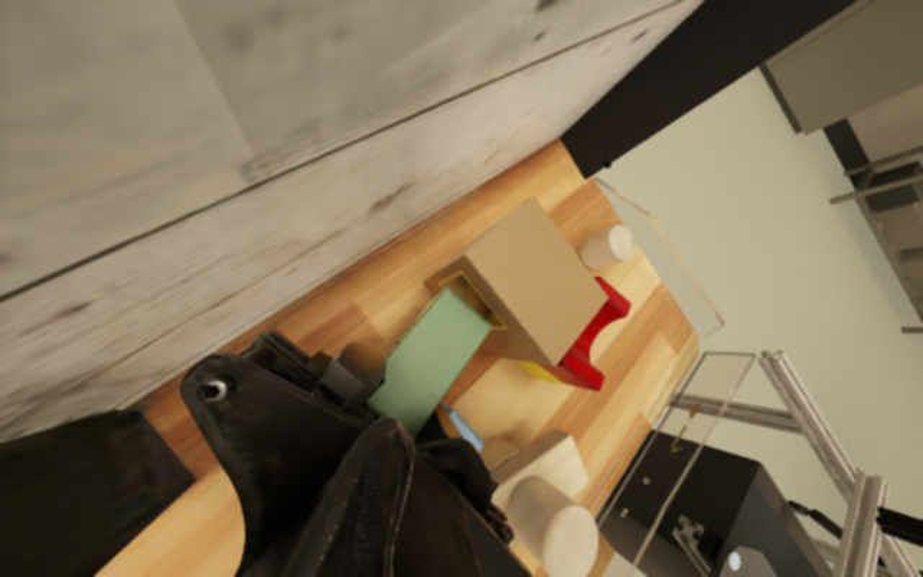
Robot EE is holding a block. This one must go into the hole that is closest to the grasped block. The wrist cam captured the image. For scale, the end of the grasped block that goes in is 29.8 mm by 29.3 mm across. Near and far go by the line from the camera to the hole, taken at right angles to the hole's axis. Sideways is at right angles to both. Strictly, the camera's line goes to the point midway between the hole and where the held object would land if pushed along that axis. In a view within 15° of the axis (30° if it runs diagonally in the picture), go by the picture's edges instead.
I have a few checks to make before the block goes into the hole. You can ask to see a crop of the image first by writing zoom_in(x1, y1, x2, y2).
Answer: zoom_in(330, 250, 580, 500)
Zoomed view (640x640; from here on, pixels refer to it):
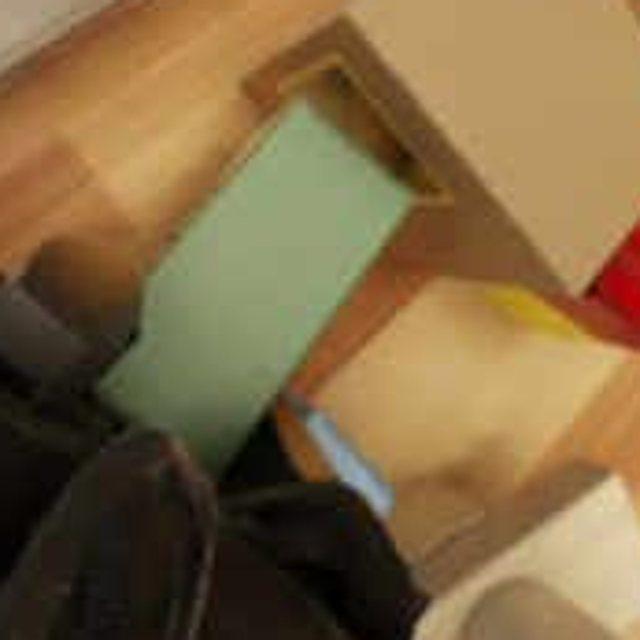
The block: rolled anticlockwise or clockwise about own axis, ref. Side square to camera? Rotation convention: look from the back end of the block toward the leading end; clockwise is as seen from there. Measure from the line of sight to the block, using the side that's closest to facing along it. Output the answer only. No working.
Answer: Clockwise
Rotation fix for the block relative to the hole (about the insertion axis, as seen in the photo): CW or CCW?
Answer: CW
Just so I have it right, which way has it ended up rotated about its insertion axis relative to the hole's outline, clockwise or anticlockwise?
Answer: Anticlockwise
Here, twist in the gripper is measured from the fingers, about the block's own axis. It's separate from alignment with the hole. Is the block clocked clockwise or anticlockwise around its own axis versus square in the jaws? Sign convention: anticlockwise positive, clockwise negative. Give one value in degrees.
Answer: 6
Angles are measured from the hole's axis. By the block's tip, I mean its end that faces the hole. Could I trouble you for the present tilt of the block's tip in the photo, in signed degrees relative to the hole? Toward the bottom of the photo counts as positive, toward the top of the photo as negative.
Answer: -7°
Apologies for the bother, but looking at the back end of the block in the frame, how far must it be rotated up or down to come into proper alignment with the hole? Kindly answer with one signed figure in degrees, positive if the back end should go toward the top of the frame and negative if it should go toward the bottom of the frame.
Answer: +7°
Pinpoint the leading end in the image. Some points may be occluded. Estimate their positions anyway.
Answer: [338, 155]
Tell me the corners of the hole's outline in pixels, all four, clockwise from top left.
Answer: [284, 90], [337, 62], [446, 195], [375, 199]
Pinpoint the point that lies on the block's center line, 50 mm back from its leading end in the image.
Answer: [169, 365]
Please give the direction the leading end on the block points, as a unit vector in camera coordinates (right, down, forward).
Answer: [0.59, -0.71, 0.38]
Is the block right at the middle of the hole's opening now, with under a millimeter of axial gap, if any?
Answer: No
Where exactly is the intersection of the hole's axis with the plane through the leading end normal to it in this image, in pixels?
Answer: [336, 159]
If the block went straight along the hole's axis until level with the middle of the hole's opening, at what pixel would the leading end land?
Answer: [360, 133]
